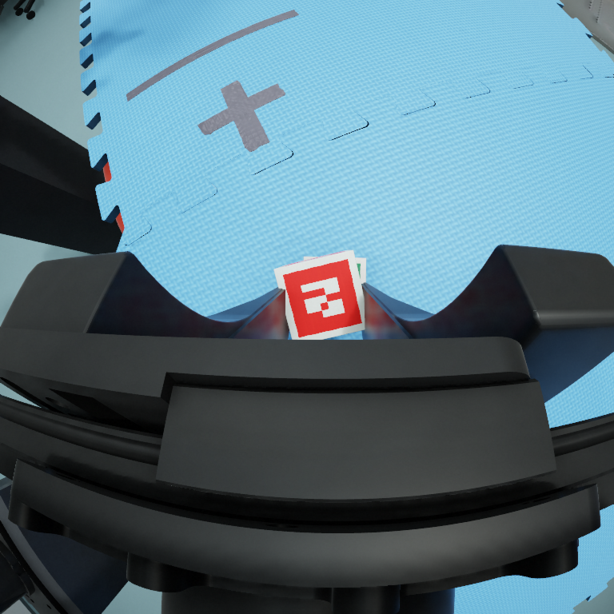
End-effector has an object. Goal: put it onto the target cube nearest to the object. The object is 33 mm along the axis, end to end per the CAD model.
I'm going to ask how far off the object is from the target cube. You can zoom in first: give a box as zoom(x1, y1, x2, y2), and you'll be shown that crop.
zoom(240, 200, 410, 370)
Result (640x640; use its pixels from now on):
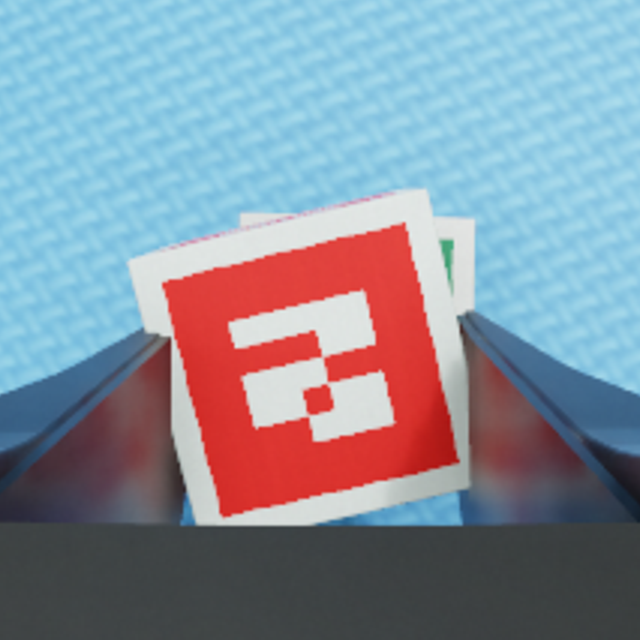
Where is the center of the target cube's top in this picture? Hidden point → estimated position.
(354, 332)
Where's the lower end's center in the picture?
(314, 335)
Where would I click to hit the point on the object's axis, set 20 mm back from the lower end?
(313, 356)
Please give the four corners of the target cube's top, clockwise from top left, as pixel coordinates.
(238, 211), (476, 217), (471, 456), (230, 449)
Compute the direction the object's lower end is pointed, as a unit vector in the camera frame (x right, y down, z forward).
[0.06, -0.18, 0.98]
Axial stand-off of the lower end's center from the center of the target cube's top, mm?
Can't tell exactly when looking along the axis: about 0 to 15 mm. A side view would settle it.
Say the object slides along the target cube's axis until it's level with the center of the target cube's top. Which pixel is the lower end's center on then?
(315, 337)
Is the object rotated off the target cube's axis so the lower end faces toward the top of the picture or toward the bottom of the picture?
up
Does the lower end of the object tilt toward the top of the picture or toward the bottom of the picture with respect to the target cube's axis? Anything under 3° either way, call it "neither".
up
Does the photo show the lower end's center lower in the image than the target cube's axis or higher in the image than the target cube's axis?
lower
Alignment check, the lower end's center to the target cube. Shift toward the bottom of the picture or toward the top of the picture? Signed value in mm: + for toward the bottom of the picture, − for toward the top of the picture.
-0.7
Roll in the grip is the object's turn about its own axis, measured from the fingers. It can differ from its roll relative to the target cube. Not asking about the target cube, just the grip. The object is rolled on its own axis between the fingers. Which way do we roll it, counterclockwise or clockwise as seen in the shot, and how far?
Clockwise, 13.1°
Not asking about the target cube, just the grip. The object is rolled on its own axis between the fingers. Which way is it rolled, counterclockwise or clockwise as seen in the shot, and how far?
Counterclockwise, 13.1°
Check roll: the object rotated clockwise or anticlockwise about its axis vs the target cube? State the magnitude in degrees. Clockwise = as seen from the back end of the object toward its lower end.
14.9° anticlockwise
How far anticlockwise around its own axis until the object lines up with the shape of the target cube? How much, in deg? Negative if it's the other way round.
-14.9
